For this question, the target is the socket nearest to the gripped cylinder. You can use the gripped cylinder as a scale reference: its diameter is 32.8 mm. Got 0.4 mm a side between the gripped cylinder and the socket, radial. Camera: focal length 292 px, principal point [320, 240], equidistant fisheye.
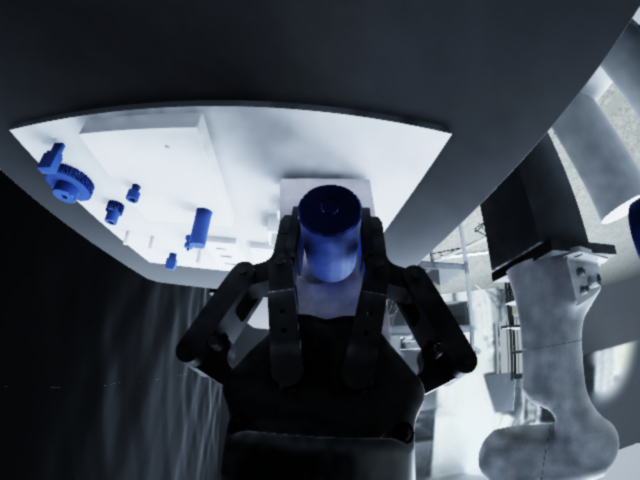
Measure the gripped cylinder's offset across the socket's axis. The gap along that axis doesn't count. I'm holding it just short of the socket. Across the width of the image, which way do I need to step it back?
To the left.
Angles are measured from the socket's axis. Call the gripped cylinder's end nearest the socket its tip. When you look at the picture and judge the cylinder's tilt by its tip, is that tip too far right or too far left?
The tip is too far right.
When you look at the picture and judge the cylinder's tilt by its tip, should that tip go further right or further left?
The tip should go further left.
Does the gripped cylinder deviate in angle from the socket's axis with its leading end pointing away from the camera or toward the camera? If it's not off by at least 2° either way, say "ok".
toward
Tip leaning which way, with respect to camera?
Toward the camera.
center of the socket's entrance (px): [316, 260]
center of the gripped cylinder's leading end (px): [331, 260]
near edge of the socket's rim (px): [308, 282]
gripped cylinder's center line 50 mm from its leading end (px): [330, 219]
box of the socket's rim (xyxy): [291, 238, 339, 283]
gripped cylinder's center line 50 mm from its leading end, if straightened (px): [344, 229]
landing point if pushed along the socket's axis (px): [330, 262]
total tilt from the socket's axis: 11°
